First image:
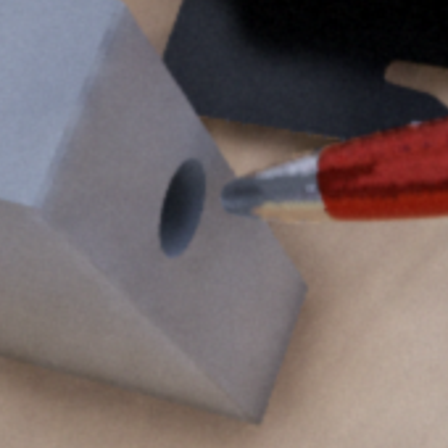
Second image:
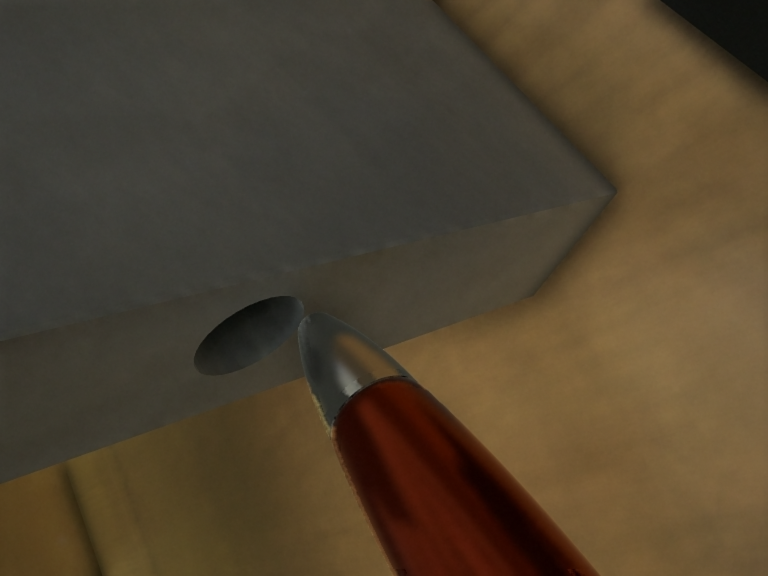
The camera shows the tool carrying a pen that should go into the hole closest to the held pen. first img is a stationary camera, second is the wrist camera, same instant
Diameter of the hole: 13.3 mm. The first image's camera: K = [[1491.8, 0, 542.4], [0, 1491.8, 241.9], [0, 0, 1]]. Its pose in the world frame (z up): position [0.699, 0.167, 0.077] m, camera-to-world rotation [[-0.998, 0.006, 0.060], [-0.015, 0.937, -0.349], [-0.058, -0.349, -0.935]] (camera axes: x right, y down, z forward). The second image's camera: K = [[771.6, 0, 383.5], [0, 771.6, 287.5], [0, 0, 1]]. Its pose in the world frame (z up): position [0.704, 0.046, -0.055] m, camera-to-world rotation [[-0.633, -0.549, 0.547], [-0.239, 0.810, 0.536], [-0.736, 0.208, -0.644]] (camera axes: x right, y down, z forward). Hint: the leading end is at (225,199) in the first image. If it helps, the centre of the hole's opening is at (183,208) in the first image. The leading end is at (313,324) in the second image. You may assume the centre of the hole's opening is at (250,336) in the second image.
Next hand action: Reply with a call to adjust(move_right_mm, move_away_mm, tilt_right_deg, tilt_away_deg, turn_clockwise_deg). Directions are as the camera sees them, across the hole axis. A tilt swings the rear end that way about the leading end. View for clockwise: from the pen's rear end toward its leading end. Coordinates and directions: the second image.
adjust(-6.2, 0.4, 0, 21, 0)
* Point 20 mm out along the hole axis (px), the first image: (331,244)
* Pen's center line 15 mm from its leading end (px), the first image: (332,183)
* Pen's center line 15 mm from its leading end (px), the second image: (378,417)
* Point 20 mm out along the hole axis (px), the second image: (349,493)
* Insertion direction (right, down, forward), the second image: [-0.55, -0.74, 0.39]
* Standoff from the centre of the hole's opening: 3 mm
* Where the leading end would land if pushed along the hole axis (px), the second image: (298,303)
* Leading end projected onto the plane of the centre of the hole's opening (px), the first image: (204,194)
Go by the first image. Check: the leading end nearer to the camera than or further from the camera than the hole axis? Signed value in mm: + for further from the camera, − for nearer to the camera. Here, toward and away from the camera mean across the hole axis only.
6
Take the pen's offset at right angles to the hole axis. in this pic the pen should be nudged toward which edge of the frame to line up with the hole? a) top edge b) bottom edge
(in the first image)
b
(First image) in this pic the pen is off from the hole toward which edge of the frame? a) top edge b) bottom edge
a
